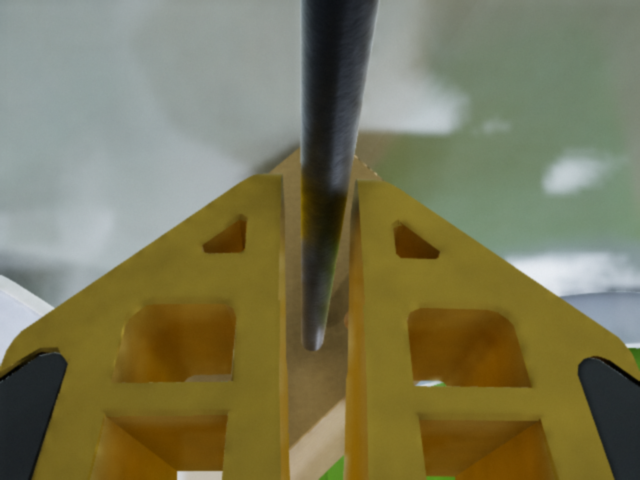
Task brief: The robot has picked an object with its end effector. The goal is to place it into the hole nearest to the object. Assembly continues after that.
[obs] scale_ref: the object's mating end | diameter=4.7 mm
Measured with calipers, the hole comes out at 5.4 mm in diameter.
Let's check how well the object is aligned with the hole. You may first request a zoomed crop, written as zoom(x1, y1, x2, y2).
zoom(210, 230, 400, 420)
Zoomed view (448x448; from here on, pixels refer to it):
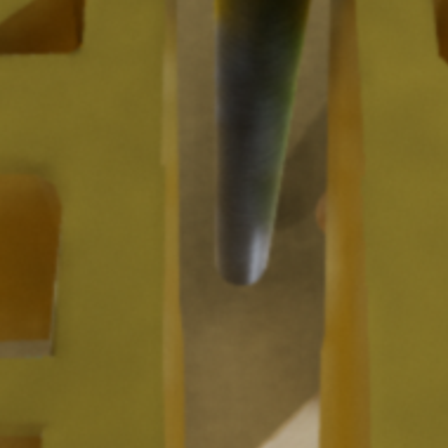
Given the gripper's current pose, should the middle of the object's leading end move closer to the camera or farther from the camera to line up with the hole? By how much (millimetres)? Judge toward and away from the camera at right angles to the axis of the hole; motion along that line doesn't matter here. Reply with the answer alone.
farther, 2.4 mm
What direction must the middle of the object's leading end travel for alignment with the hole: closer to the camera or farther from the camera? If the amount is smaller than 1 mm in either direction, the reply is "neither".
farther
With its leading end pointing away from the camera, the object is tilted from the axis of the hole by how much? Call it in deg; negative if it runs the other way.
4
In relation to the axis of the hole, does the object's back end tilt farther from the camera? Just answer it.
no
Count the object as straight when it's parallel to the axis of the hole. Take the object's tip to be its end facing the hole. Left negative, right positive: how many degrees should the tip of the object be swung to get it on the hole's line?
8°
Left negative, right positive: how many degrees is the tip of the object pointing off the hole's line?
-8°
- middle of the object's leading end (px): (240, 263)
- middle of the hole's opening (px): (347, 212)
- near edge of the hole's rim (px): (356, 240)
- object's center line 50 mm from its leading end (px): (259, 23)
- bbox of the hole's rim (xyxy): [315, 182, 378, 242]
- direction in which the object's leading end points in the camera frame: [-0.03, 0.41, 0.91]
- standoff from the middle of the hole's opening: 2.3 mm
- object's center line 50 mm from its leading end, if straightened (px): (132, 1)
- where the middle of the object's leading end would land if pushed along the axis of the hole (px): (244, 272)
